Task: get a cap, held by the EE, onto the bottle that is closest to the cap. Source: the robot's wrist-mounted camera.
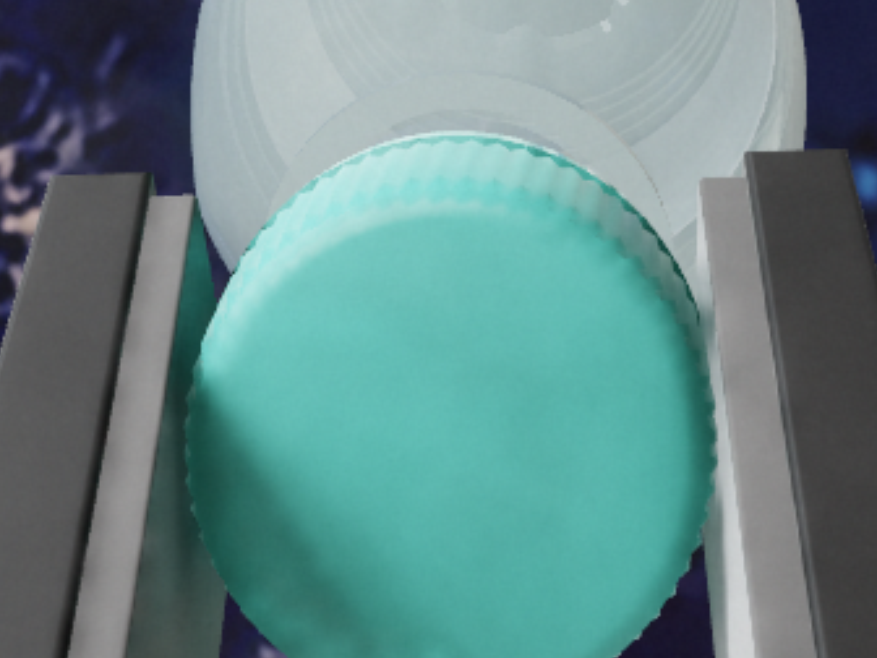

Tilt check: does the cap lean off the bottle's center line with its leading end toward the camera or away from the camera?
away
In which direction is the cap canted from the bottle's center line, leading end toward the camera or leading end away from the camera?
away
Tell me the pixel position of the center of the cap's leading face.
(459, 377)
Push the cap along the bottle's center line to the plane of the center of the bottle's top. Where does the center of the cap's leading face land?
(473, 290)
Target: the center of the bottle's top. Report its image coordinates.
(465, 282)
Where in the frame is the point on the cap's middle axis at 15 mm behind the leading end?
(450, 445)
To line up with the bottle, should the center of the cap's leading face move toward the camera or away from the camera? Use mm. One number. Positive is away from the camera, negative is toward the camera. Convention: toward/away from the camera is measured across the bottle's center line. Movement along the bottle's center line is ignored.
-1
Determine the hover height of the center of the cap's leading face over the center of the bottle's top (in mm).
17 mm
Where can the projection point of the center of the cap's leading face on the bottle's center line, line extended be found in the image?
(450, 368)
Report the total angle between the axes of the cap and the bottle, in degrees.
6°
